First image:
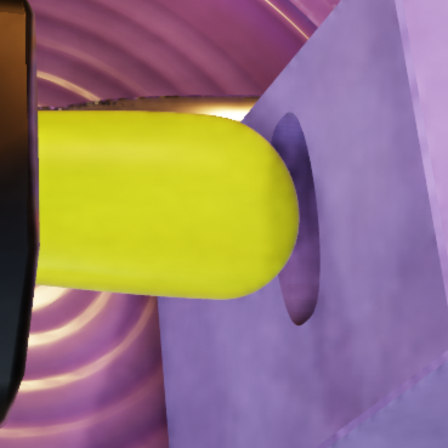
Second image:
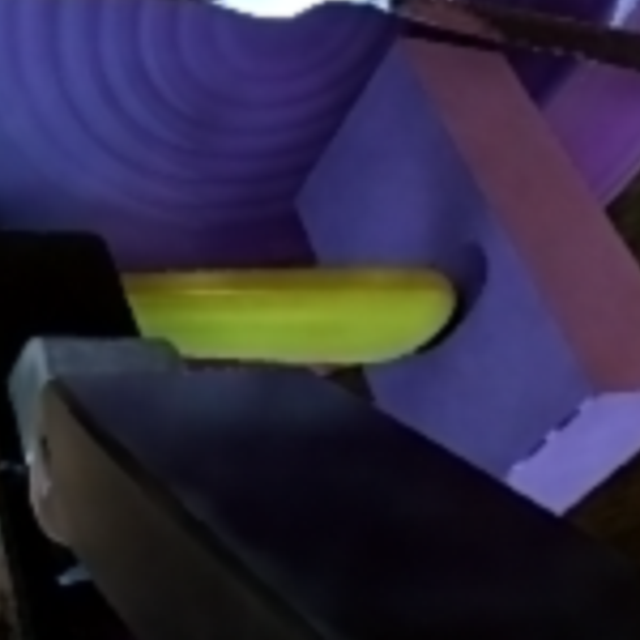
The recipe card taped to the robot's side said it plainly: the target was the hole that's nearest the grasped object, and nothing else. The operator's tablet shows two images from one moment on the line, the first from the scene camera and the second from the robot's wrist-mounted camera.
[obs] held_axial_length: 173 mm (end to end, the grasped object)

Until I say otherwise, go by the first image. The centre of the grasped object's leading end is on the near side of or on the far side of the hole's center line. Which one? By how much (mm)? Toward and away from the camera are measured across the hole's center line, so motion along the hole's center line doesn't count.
near side, 3.6 mm
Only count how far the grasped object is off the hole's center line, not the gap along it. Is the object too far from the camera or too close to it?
Too close to the camera, by 3.6 mm.
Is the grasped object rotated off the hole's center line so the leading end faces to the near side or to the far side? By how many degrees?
near side, 1°
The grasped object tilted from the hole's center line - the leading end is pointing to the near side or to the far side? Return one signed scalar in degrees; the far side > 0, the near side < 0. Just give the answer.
-1
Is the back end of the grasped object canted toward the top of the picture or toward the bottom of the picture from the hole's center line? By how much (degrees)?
down, 1°
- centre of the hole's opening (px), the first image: (293, 216)
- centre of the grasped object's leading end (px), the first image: (296, 208)
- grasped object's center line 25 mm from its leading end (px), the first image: (97, 197)
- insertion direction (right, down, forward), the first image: [0.90, 0.11, 0.43]
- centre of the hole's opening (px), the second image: (442, 297)
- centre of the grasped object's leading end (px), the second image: (442, 316)
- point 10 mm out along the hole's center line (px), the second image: (397, 297)
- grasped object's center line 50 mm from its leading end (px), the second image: (182, 313)
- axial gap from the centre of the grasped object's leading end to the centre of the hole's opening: 1.4 mm
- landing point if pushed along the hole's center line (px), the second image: (448, 316)
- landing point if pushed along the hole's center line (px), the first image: (306, 209)
